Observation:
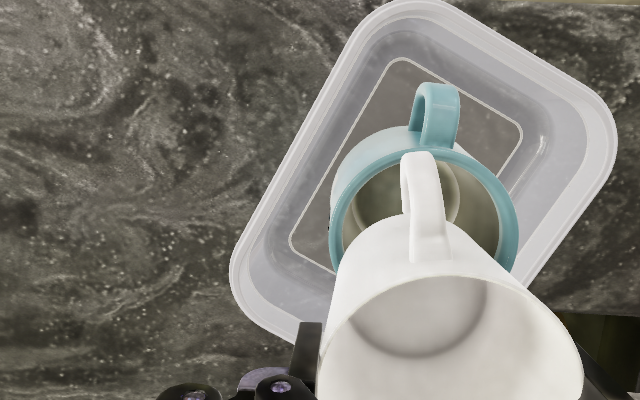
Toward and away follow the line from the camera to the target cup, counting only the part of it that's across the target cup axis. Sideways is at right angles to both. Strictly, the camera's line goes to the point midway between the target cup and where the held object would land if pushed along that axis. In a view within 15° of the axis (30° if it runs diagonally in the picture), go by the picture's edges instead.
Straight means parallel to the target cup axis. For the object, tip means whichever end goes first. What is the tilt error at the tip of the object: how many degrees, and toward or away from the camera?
2° away from the camera
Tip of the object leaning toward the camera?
No
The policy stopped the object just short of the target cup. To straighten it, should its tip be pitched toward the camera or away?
Its tip should be pitched toward the camera.
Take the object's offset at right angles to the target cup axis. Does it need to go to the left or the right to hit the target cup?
right
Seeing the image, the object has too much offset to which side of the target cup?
The left
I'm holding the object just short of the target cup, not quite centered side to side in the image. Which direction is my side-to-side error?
Leftward.
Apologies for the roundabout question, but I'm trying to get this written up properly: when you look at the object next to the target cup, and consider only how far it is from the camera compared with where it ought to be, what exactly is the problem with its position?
It's too far from the camera
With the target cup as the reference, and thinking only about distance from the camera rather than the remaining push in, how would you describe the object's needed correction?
Closer to the camera
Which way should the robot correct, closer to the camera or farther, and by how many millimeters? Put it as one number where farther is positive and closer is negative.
-16 mm
